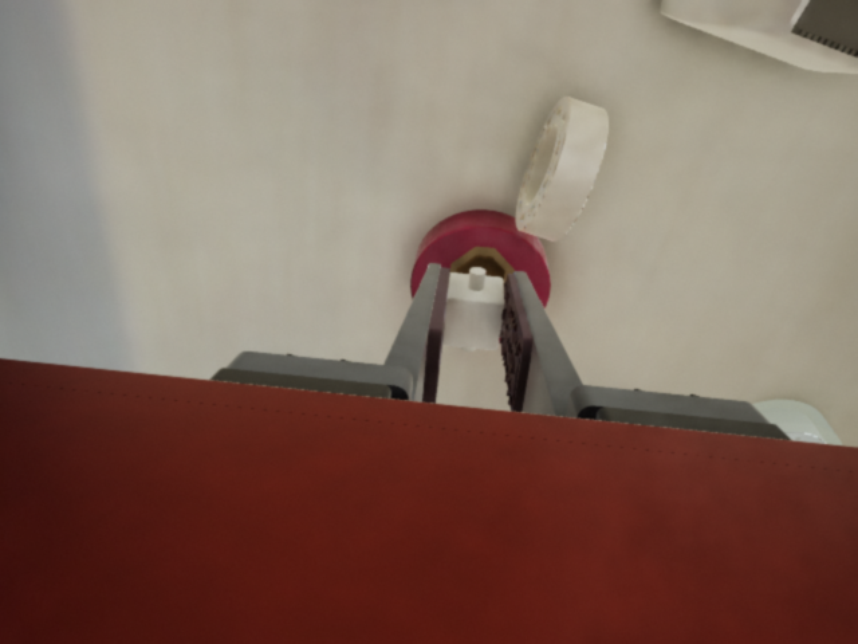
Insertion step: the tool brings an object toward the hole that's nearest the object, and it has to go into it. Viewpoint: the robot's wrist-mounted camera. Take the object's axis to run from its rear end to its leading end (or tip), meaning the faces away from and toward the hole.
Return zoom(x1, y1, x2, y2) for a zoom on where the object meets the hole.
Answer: zoom(380, 110, 650, 380)
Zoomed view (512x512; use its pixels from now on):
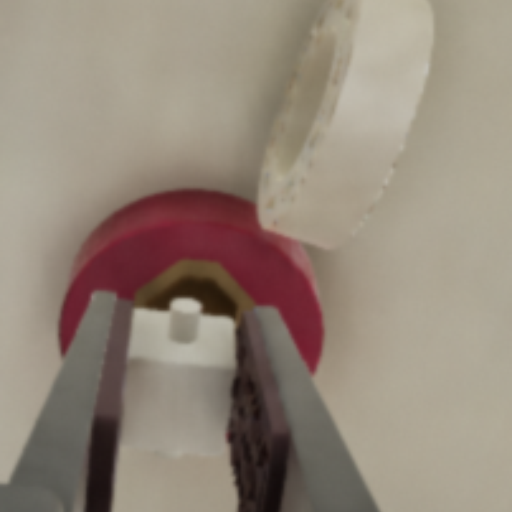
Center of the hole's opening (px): (189, 342)
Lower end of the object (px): (177, 355)
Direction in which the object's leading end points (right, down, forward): [0.09, -0.54, 0.84]
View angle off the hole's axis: 32 deg
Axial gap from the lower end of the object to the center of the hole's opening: 26 mm
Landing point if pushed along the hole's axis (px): (180, 281)
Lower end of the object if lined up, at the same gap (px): (187, 419)
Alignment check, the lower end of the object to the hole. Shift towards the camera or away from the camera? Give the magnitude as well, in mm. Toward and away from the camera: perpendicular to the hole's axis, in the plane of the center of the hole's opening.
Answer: Away, 14 mm
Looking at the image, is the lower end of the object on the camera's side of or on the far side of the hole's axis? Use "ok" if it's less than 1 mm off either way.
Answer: Camera's side
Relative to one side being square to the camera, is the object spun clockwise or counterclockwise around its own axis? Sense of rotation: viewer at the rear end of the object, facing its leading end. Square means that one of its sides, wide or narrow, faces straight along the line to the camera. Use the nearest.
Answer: Clockwise
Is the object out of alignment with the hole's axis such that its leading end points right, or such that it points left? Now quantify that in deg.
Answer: 0 deg
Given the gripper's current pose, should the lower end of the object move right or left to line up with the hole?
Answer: Right
